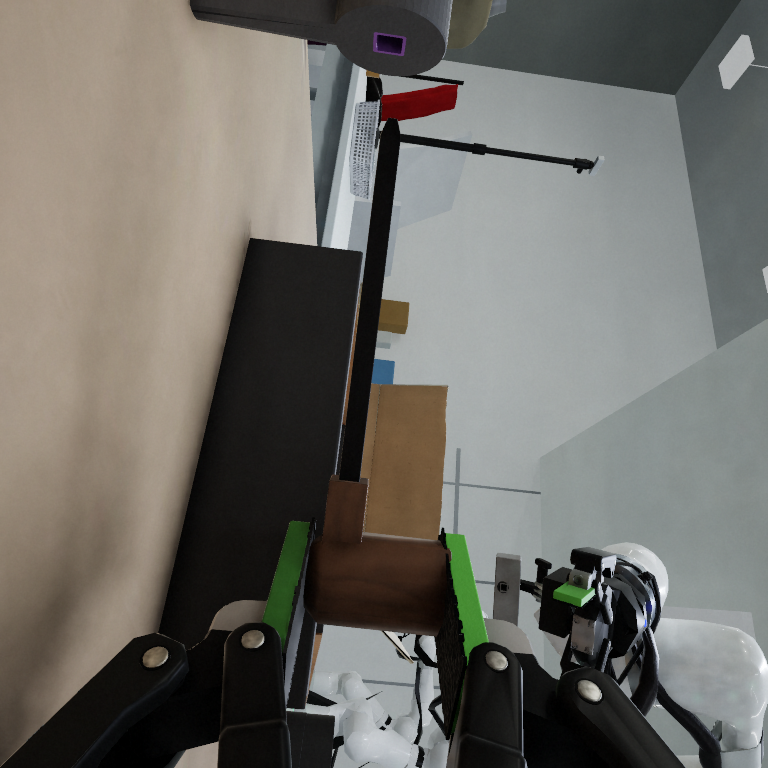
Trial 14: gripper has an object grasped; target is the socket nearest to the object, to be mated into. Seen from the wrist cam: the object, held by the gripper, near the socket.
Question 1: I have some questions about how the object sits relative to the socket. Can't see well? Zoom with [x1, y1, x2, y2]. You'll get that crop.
[240, 0, 500, 260]
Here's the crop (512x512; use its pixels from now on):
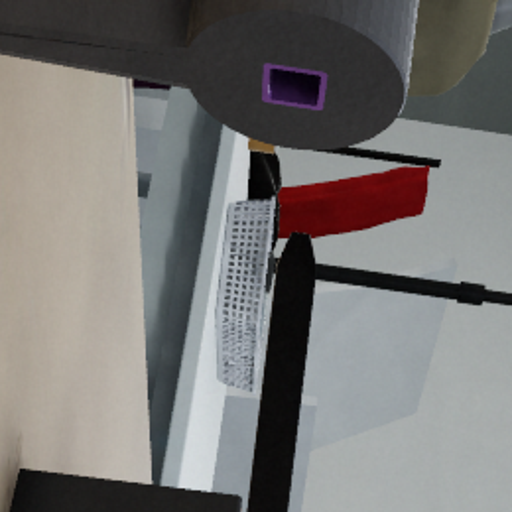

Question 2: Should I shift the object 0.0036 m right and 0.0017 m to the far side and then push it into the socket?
Not yet. That move goes the wrong way. Swing the object's rear end 4° to the far side, pivoting on its leading end. Shift the object 0.0036 m left and 0.0017 m to the far side. Then guide it straight in.
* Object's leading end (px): (300, 236)
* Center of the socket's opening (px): (294, 87)
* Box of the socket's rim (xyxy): [268, 67, 321, 106]
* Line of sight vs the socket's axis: 59°
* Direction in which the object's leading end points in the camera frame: [0.12, -0.99, 0.02]
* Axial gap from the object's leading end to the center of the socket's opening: 0.0222 m
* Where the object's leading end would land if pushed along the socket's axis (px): (318, 84)
